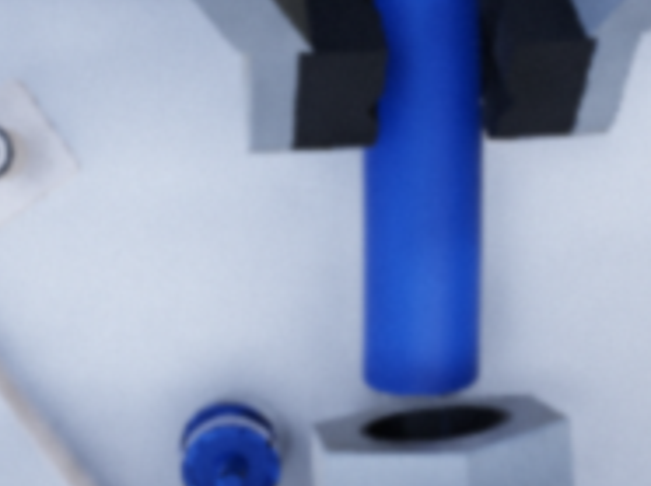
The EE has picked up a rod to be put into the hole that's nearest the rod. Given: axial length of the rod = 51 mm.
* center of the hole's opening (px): (435, 423)
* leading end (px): (420, 380)
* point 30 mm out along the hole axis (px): (417, 177)
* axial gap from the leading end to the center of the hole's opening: 4 mm
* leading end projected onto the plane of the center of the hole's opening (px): (422, 411)
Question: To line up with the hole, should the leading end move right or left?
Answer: right
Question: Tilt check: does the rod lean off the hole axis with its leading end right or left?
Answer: left
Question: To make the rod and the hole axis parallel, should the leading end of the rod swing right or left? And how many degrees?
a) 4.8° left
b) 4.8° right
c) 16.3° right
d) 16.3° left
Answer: b
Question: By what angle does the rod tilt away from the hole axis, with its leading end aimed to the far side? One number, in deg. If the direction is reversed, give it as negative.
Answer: 8.3
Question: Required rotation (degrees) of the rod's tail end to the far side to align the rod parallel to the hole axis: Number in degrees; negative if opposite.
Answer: 8.3
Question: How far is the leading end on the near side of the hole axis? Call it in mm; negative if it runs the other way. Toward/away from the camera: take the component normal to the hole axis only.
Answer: -7
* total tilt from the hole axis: 9.6°
